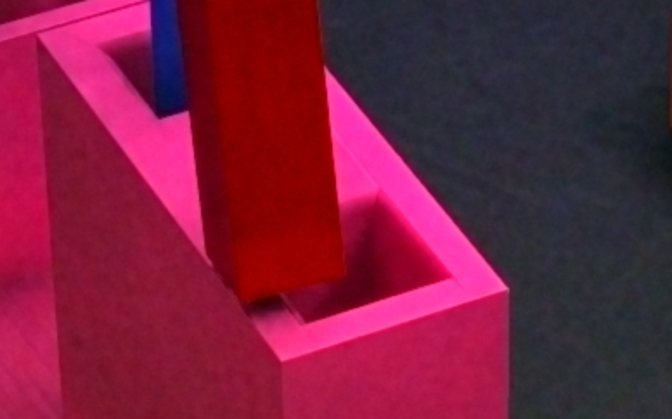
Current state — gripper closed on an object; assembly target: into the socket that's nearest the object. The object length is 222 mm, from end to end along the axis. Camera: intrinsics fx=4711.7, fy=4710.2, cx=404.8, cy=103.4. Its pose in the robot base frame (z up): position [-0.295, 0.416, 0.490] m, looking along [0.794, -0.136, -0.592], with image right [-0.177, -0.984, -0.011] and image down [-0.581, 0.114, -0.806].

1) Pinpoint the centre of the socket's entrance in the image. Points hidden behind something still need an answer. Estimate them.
(340, 254)
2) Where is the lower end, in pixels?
(275, 266)
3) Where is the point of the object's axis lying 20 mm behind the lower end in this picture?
(261, 135)
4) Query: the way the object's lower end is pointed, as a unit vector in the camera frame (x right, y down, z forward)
[0.08, 0.88, 0.47]
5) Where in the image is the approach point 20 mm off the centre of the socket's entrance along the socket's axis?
(337, 136)
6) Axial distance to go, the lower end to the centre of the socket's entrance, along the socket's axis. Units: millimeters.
3.1 mm
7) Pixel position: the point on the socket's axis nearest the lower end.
(340, 236)
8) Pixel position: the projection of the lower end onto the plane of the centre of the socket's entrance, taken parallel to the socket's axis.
(276, 284)
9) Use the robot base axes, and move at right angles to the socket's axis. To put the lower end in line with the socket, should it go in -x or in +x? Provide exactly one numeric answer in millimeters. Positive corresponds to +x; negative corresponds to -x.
4.8
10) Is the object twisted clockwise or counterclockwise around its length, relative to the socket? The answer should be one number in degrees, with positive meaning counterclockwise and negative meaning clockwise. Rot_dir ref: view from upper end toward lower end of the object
-5.3
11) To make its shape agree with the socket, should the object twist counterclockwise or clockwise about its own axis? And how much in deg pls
Counterclockwise, 5.3°
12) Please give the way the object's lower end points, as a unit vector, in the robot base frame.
[-0.16, -0.04, -0.99]
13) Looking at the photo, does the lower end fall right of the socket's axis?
No
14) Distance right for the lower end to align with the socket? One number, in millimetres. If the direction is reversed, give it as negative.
8.8
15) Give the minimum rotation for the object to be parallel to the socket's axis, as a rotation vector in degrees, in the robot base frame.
[3, -9, 0]
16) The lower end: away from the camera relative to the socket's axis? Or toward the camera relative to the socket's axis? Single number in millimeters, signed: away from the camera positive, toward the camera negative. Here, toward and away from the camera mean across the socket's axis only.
-6.1
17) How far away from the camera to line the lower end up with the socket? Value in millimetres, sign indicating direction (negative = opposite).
6.1
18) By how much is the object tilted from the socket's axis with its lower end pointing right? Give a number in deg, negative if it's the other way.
3.8
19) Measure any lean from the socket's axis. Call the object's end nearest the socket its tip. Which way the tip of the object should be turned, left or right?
It should be turned to the left.
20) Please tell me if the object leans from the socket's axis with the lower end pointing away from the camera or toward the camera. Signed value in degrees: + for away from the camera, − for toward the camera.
-8.6
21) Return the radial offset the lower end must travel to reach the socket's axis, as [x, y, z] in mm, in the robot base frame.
[4.8, -9.6, 0.0]
